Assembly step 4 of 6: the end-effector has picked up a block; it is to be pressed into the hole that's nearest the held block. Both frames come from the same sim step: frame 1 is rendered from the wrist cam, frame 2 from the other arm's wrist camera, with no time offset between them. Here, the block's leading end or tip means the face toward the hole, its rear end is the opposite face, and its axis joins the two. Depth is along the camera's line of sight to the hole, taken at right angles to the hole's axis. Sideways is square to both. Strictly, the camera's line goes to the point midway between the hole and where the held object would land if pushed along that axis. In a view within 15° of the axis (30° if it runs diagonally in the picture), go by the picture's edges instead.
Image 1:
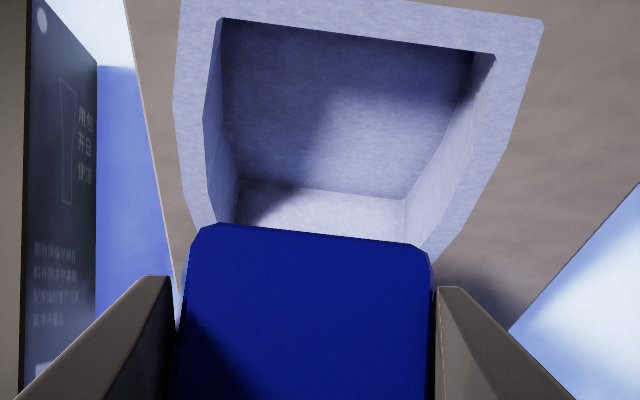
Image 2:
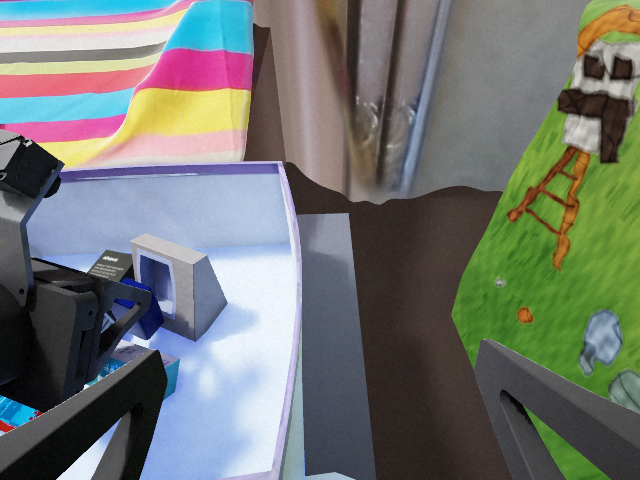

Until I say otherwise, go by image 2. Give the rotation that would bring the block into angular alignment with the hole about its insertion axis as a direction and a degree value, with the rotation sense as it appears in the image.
anticlockwise 2 deg
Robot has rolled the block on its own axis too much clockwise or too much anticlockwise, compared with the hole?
clockwise
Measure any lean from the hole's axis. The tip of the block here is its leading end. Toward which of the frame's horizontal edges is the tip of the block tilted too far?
Toward the top edge
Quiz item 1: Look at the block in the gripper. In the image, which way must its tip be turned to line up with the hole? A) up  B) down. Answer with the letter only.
B
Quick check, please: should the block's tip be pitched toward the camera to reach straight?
No
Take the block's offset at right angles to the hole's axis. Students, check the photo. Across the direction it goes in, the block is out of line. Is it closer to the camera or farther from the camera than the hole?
Farther
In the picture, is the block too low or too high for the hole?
It's too low in the picture.
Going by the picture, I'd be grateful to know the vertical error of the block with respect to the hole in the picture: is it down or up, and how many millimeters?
Down, 5.8 mm
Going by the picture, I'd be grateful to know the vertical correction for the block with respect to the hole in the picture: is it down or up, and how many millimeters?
Up, 5.8 mm
